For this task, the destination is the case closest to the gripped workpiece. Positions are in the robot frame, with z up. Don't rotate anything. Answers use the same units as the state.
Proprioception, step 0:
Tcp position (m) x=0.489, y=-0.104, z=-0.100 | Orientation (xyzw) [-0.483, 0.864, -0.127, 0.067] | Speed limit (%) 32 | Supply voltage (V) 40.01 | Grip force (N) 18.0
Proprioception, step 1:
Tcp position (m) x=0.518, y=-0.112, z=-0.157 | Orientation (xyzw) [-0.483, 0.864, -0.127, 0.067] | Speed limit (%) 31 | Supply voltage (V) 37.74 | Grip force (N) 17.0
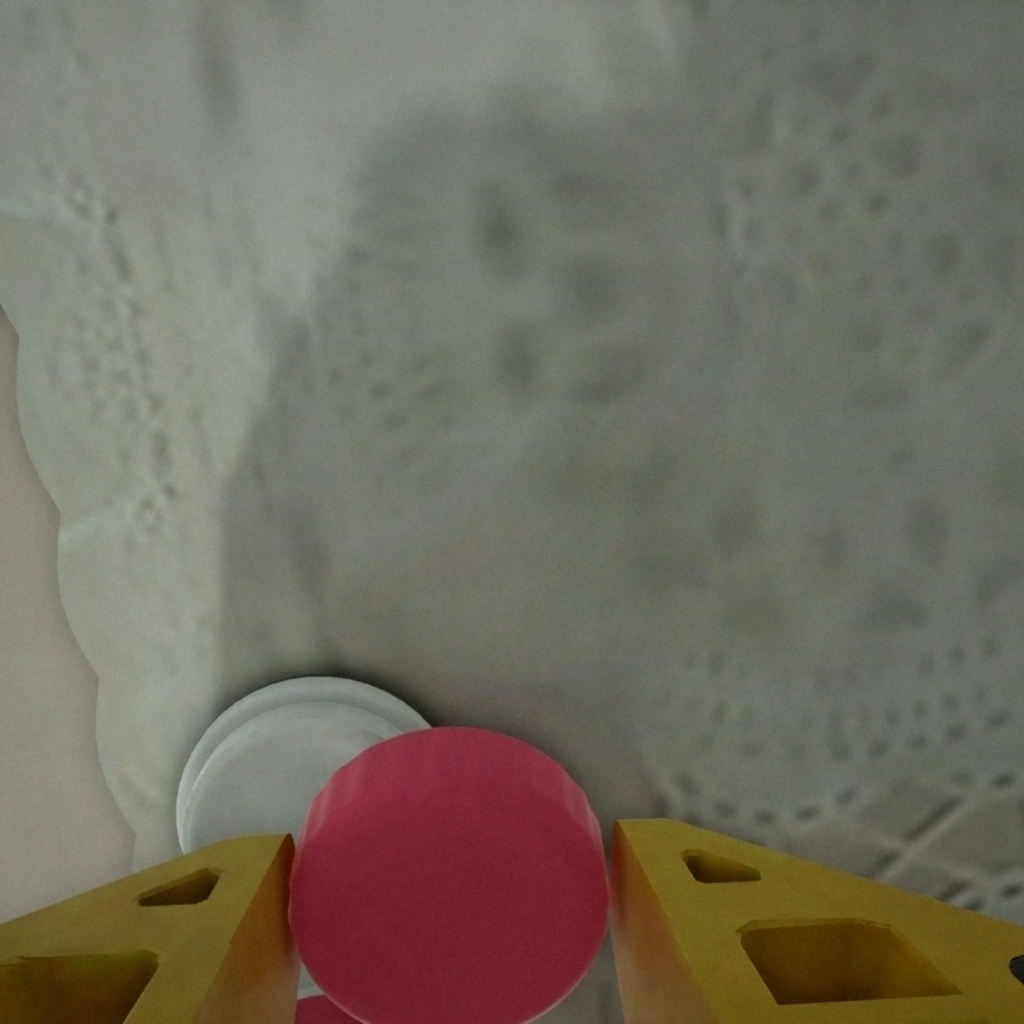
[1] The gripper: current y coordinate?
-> -0.112

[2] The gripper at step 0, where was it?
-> x=0.489, y=-0.104, z=-0.100

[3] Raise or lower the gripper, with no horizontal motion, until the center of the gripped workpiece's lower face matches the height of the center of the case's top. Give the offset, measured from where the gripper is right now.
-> x=0.000, y=0.000, z=-0.009
